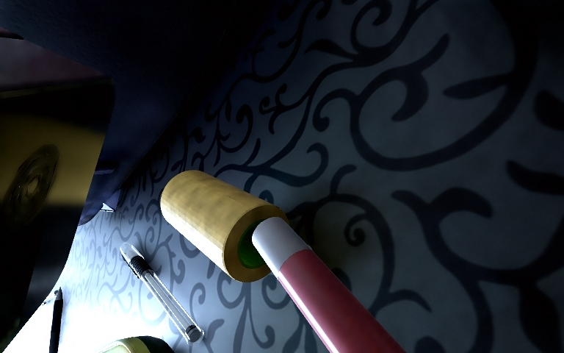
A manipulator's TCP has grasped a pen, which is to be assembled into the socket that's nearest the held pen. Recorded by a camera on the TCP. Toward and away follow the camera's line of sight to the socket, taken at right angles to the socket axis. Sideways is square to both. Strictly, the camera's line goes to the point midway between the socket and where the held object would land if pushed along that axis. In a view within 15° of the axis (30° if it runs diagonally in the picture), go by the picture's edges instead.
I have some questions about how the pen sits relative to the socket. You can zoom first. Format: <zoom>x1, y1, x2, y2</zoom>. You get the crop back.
<zoom>150, 43, 460, 353</zoom>
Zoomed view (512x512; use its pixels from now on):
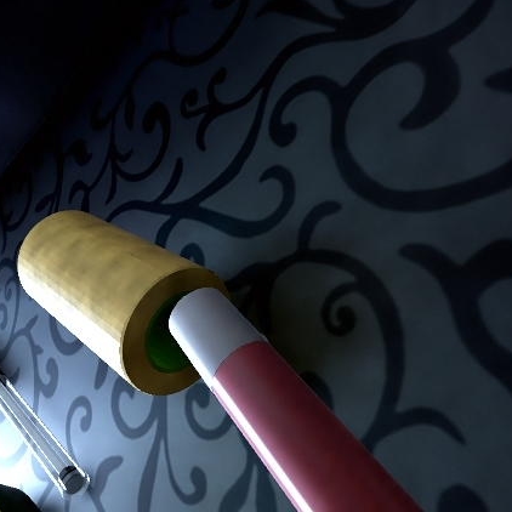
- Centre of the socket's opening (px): (181, 332)
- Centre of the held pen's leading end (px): (194, 311)
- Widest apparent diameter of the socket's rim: 78 px
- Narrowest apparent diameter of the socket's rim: 55 px
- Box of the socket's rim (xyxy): [148, 296, 210, 368]
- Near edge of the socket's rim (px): (156, 317)
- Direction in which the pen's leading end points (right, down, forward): [-0.51, -0.45, 0.73]
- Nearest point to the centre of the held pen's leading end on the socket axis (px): (213, 353)
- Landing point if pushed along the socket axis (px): (162, 292)
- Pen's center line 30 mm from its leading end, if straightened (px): (330, 389)
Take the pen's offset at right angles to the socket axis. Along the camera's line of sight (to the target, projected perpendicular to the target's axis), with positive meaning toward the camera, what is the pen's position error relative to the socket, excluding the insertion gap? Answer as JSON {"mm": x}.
{"mm": 10}
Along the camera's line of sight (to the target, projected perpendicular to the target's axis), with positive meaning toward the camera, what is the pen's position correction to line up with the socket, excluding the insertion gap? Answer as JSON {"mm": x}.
{"mm": -10}
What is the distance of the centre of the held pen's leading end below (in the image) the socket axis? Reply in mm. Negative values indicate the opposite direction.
-5
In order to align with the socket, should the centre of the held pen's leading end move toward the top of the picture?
No
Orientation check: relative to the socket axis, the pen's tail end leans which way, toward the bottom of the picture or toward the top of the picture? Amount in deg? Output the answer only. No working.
Down, 15.1°
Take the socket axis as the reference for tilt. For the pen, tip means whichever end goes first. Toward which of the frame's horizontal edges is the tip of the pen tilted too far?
Toward the top edge
